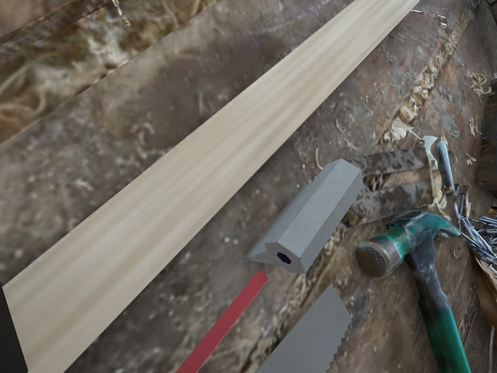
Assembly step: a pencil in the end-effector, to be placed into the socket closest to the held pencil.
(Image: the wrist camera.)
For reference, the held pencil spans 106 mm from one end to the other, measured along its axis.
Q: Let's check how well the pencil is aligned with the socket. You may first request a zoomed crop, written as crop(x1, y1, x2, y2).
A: crop(200, 220, 310, 330)
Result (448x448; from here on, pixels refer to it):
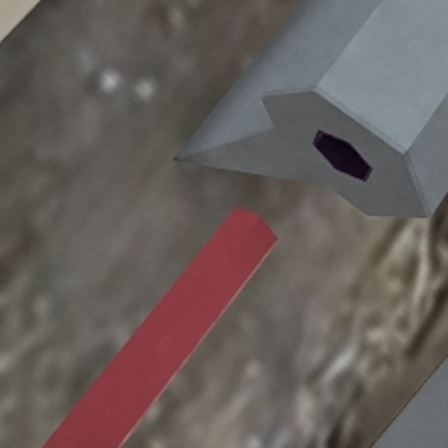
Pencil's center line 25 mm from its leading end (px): x=99, y=425
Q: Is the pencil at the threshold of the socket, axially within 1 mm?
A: No
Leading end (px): x=254, y=228
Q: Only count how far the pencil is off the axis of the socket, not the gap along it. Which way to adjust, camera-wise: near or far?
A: Near.
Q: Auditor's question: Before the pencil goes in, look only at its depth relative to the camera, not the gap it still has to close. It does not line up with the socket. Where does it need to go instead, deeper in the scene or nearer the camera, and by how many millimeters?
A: Nearer the camera, 1.7 mm
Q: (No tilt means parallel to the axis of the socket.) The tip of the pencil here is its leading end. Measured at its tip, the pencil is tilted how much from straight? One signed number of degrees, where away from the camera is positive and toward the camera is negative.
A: +8°
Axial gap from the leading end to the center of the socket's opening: 11.5 mm
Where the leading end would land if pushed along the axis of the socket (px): x=316, y=144
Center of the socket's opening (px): x=342, y=156
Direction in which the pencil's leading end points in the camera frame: [0.59, -0.55, 0.59]
